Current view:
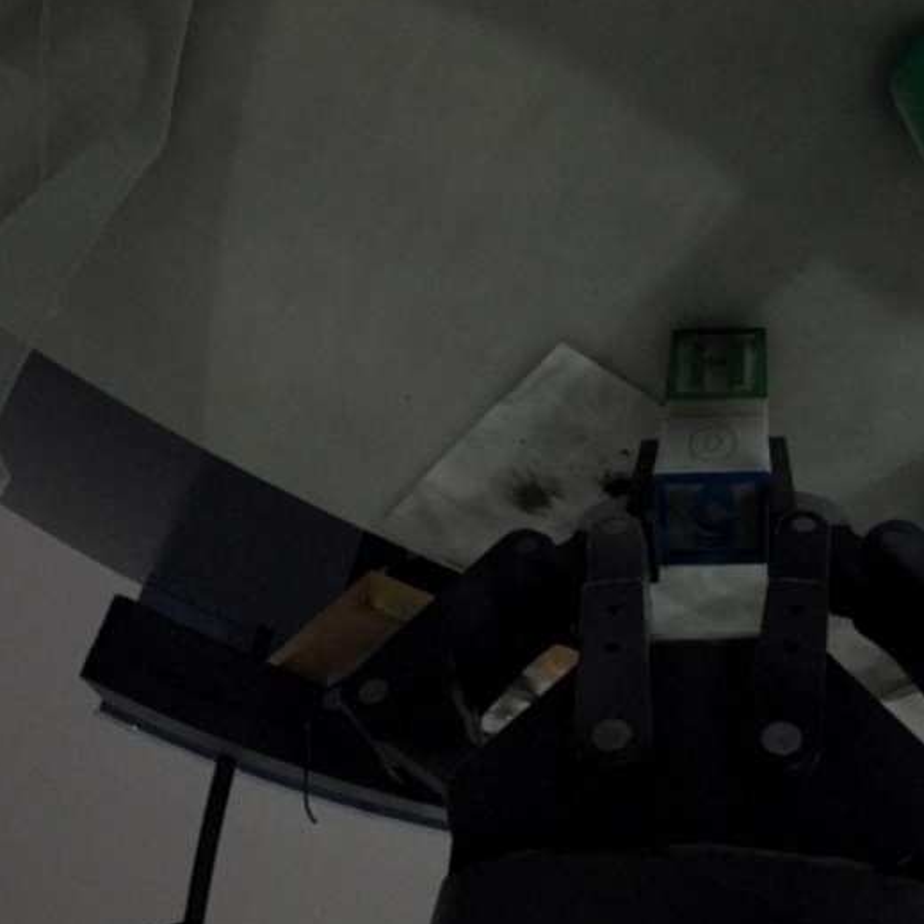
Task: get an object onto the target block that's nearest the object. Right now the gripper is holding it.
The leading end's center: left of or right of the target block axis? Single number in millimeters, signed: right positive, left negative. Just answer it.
-0.3
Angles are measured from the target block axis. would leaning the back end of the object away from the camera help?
yes
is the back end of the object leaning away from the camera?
no
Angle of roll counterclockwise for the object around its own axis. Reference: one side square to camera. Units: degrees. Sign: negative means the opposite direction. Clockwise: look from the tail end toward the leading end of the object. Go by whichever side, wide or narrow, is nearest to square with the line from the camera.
3.7
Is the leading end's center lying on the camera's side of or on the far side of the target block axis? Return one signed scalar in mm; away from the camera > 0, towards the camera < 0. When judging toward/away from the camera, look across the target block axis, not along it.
3.4
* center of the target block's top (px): (718, 433)
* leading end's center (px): (716, 462)
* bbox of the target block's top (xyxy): [663, 399, 768, 464]
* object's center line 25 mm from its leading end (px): (714, 512)
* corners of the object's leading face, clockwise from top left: (662, 418), (765, 416), (765, 502), (670, 504)
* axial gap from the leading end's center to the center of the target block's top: 8.0 mm
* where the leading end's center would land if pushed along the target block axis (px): (717, 440)
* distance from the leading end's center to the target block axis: 3.4 mm
